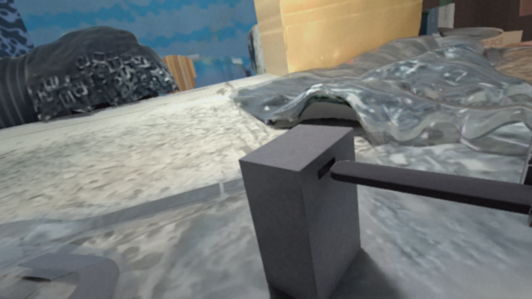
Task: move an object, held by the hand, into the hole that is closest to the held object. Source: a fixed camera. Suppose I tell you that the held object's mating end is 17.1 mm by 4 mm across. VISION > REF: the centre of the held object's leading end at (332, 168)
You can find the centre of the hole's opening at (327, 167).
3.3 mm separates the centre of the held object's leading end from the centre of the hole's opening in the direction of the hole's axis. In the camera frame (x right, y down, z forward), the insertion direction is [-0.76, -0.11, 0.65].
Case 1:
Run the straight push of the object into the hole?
Not yet. Tilt the object's tail end 5° to the near side, pivoting on its leading end. Turn it 4° counterclockwise, as seen from its tail end. Then guide it straight in.
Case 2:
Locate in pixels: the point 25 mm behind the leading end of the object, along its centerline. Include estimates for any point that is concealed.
(386, 176)
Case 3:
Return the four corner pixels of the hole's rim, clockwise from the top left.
(317, 171), (334, 156), (335, 164), (318, 180)
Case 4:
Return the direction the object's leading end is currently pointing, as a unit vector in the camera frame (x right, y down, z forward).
[-0.81, -0.11, 0.57]
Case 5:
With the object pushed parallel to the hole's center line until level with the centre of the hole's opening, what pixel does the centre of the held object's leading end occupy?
(326, 167)
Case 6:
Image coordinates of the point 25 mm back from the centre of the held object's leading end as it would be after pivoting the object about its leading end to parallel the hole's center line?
(385, 177)
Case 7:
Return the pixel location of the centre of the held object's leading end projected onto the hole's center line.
(332, 168)
